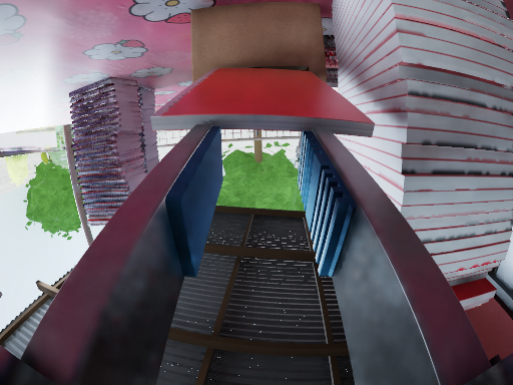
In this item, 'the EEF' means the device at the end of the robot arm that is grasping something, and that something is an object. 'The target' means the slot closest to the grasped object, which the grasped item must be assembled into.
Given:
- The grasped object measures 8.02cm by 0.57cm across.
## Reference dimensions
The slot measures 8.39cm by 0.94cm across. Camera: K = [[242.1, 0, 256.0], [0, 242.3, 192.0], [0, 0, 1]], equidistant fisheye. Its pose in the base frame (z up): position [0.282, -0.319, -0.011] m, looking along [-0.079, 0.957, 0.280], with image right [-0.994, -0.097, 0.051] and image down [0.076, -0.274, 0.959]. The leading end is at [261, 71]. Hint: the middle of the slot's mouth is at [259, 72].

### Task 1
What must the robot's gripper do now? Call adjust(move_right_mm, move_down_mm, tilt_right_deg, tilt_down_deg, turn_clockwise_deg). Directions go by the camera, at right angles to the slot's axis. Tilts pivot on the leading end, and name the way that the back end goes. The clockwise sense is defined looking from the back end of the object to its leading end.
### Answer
adjust(-1.6, -0.5, 0, -20, -5)
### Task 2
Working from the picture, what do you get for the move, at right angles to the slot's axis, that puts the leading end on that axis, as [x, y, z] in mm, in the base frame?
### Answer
[1.5, 0.2, -0.6]
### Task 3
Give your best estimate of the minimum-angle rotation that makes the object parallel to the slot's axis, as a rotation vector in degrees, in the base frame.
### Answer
[20, 2, -1]
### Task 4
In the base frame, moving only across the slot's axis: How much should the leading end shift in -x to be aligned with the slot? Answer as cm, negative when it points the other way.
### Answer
-0.15
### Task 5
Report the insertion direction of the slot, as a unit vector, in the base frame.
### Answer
[-0.11, 0.99, 0.00]
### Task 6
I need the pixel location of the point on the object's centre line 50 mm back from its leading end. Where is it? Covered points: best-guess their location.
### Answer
[262, 81]
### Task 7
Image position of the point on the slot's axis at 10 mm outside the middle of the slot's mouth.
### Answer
[259, 69]
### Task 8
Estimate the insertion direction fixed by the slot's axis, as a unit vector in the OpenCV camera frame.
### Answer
[0.01, -0.28, 0.96]
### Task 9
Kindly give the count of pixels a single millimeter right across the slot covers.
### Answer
1.2
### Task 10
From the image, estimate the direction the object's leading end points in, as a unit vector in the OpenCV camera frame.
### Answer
[0.01, -0.59, 0.81]
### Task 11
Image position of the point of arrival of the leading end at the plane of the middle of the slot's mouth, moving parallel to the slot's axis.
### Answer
[261, 72]
